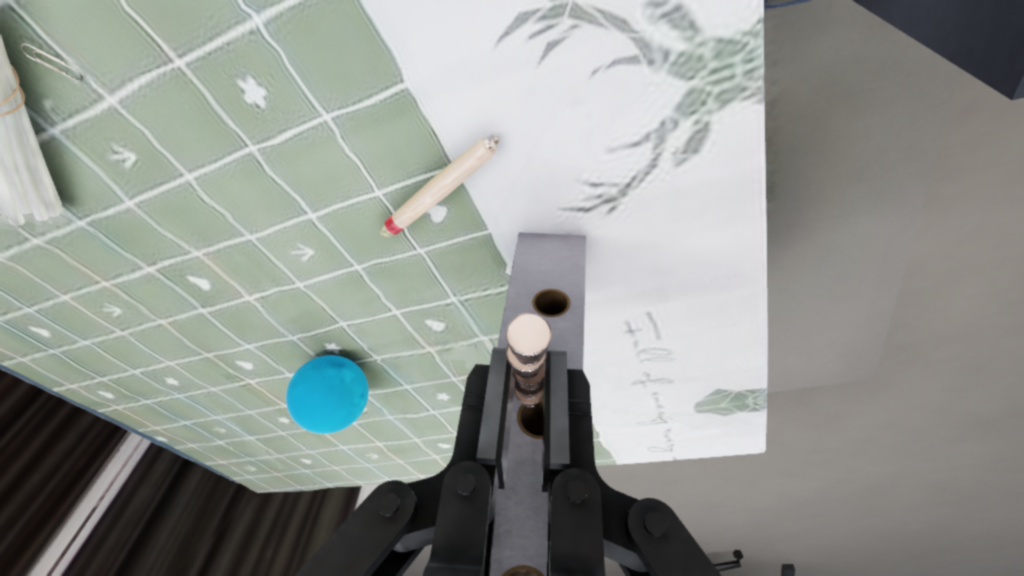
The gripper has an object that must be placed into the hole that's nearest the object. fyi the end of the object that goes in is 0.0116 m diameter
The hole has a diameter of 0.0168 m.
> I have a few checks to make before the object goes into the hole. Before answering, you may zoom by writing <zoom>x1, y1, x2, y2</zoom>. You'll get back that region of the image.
<zoom>420, 290, 610, 480</zoom>
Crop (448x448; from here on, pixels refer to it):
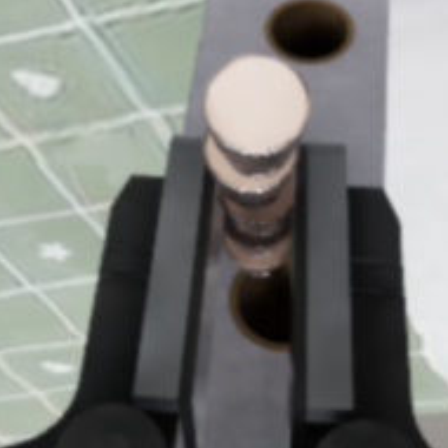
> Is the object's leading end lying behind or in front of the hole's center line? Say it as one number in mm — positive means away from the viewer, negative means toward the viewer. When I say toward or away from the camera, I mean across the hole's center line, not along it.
4
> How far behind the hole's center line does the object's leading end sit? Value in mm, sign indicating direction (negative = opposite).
4
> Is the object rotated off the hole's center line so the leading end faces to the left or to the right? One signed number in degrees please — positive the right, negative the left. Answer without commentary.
0
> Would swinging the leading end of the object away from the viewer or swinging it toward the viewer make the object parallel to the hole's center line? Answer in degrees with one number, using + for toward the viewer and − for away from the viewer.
18
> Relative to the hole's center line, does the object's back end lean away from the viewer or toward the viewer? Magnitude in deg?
18° toward
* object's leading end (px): (259, 254)
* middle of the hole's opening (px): (284, 298)
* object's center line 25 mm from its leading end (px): (257, 220)
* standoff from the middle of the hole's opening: 9 mm
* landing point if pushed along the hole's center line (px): (259, 278)
